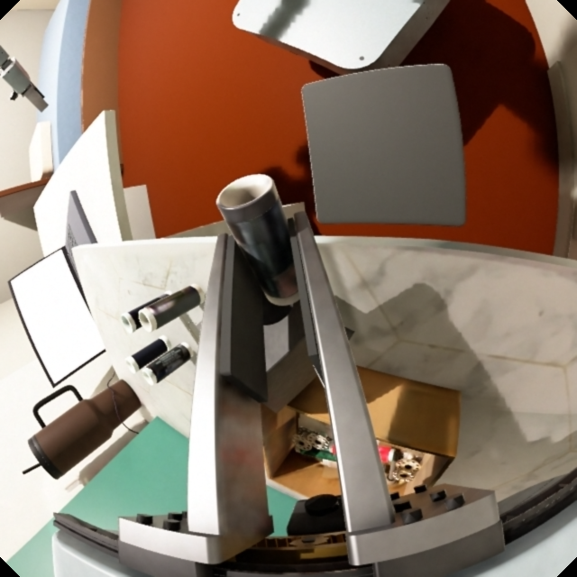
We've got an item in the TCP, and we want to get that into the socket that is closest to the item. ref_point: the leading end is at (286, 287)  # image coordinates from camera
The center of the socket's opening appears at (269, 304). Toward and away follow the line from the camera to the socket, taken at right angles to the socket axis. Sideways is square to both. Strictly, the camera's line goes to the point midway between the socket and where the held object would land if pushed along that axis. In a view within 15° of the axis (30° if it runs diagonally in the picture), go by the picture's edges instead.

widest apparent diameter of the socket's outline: 48 px
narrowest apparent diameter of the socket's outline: 37 px
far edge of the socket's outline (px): (262, 288)
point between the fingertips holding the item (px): (271, 252)
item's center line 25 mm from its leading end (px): (269, 248)
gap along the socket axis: 9.3 mm
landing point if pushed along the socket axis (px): (291, 299)
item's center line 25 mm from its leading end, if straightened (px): (269, 247)
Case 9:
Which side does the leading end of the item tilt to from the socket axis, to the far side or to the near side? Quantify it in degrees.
2 degrees to the far side
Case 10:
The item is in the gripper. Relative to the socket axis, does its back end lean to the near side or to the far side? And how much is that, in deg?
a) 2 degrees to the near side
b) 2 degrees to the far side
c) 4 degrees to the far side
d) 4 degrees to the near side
a
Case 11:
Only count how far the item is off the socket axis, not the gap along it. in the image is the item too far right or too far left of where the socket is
too far right
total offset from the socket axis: 10.8 mm
